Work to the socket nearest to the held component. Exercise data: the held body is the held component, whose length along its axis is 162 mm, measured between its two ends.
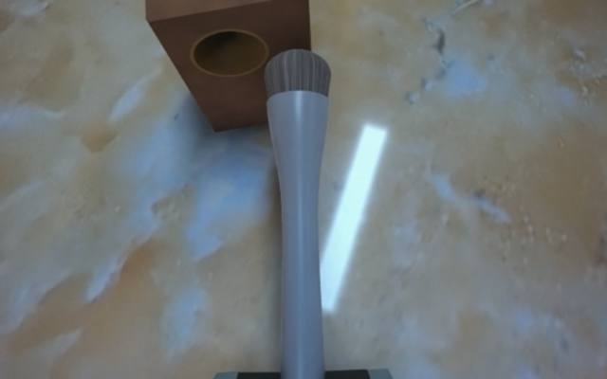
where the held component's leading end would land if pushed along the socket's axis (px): (294, 37)
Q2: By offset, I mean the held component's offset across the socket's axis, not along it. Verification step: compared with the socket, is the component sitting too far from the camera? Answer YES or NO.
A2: NO
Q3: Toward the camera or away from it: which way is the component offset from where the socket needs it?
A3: Toward
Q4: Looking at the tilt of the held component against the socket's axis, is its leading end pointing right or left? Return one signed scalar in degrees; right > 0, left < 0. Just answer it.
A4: 8
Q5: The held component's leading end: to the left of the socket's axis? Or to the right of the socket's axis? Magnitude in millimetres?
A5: right, 17.4 mm
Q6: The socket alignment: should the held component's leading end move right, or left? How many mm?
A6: left, 17.4 mm
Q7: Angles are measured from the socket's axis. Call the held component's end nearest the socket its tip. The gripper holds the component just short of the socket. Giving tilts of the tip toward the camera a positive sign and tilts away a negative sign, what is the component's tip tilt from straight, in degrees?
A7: +11°
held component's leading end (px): (297, 54)
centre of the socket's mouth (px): (230, 54)
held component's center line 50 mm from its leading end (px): (300, 251)
